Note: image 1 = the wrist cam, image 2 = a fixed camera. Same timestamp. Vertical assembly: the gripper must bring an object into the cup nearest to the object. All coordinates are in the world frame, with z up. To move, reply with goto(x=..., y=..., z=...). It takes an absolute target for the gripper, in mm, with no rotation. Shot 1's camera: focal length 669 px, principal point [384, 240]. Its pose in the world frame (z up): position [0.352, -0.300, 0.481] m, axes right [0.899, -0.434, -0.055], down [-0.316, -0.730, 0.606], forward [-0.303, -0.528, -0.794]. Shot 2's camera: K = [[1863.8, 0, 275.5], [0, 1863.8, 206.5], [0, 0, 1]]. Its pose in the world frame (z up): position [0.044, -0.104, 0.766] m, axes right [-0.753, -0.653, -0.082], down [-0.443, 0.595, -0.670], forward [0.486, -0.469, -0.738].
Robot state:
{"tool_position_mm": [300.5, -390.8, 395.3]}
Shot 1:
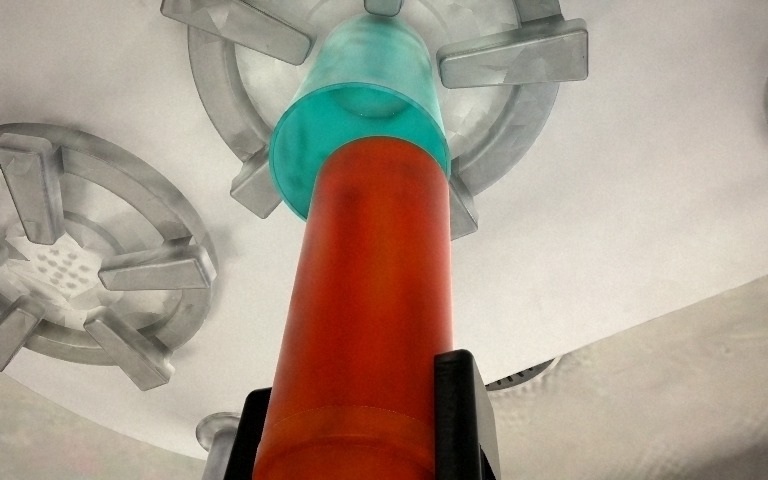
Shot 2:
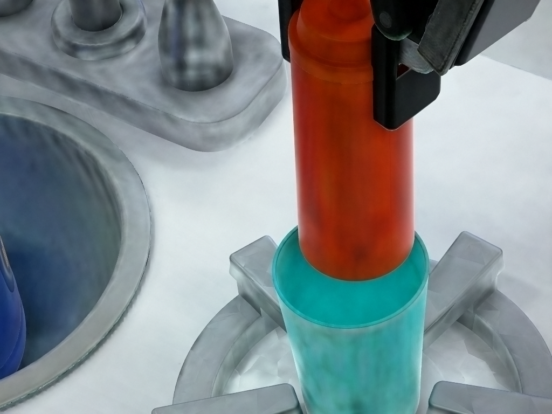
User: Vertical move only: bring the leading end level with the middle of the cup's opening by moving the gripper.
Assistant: goto(x=300.5, y=-390.8, z=392.0)
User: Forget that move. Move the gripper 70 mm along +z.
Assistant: goto(x=300.5, y=-390.8, z=465.3)
